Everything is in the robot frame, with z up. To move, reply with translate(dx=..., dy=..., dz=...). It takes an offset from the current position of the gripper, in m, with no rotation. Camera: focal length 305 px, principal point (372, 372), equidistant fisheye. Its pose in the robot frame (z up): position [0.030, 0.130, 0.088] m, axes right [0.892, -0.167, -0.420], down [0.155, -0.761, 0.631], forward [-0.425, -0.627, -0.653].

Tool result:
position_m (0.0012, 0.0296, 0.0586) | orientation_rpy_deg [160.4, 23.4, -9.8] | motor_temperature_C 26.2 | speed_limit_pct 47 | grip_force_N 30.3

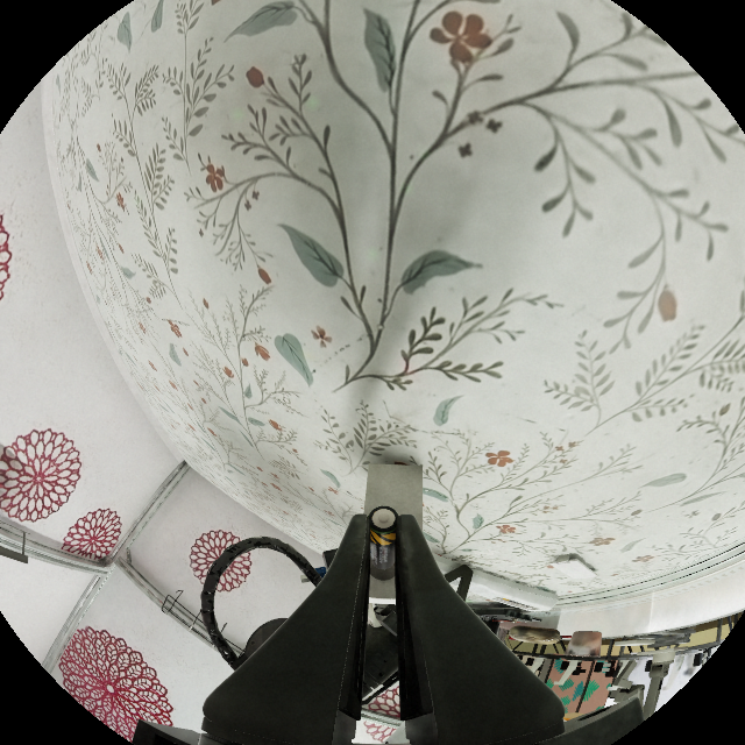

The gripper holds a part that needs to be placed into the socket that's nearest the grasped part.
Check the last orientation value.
[160.4, 23.4, -9.8]
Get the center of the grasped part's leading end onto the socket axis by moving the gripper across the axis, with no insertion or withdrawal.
translate(dx=0.0004, dy=-0.0001, dz=-0.0001)
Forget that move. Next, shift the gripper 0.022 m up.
translate(dx=0.0000, dy=0.0000, dz=0.0220)
